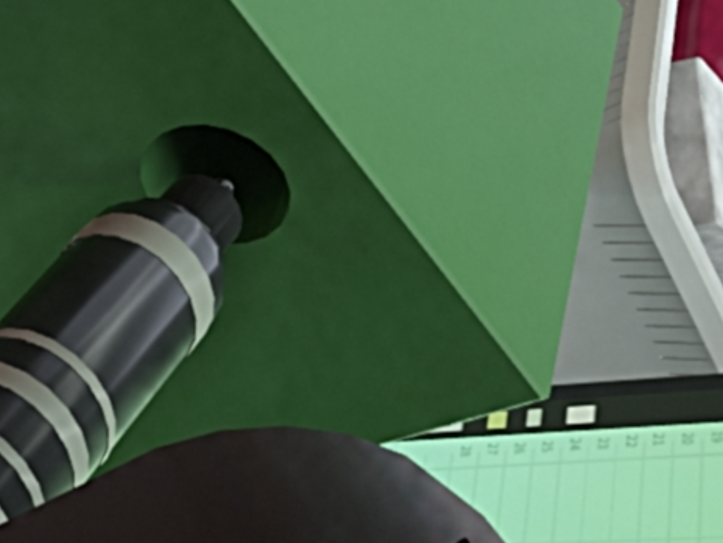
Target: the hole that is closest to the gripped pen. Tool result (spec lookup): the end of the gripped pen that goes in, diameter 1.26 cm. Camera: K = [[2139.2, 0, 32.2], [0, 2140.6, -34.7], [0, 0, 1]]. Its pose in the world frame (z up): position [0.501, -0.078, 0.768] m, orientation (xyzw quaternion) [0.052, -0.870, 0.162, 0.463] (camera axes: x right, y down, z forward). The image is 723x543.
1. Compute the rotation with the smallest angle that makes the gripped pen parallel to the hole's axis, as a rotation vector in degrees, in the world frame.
[6, -5, 10]
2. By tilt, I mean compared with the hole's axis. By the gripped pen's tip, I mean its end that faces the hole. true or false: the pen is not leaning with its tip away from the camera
false
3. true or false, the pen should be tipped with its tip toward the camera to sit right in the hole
true
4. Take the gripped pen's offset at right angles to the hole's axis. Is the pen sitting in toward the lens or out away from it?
in
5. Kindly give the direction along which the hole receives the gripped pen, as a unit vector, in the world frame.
[-0.65, -0.76, 0.00]
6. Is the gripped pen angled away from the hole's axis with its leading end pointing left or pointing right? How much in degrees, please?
right, 13 degrees
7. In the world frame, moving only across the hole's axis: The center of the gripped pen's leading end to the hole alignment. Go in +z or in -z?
-z
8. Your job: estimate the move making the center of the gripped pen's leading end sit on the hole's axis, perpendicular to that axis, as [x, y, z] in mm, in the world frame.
[-0.9, 0.8, -2.4]
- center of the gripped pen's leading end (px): x=226, y=184
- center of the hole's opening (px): x=214, y=185
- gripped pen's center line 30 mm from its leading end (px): x=48, y=392
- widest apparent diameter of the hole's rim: 155 px
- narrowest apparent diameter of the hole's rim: 111 px
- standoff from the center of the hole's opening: 1.9 mm
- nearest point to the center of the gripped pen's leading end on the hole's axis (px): x=208, y=199
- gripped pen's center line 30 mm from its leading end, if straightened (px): x=124, y=444
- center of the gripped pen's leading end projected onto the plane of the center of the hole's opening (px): x=232, y=169
